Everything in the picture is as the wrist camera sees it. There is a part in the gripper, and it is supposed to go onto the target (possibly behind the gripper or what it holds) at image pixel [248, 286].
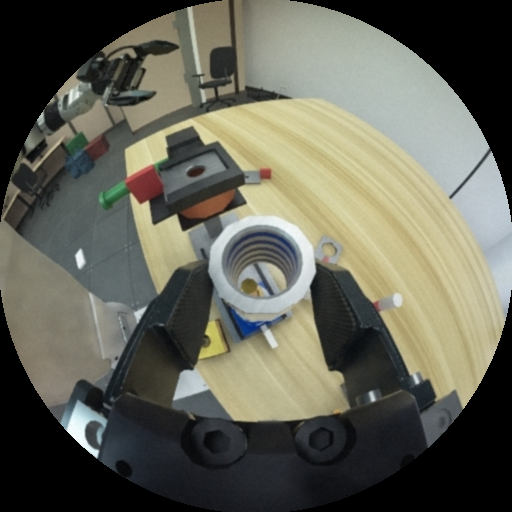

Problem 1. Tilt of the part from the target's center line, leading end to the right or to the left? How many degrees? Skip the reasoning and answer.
right, 1.0 degrees
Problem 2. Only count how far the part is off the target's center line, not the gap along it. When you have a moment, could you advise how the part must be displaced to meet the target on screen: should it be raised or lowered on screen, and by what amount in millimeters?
Raised, 2.8 mm
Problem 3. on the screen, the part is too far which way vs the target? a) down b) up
a
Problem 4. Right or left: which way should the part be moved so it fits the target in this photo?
left
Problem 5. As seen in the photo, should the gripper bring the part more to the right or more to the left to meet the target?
It should bring it more to the left.
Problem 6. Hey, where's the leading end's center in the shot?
(261, 285)
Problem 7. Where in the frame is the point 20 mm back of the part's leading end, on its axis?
(262, 276)
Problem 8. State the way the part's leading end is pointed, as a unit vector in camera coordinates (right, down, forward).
[0.03, 0.41, 0.91]
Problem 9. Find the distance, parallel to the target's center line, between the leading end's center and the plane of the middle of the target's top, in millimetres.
Unclear when looking along the axis: roughly 8 to 22 mm. A side view would settle it.
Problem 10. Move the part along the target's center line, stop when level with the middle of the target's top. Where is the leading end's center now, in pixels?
(261, 289)
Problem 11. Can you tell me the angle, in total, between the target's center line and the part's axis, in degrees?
1.2 degrees
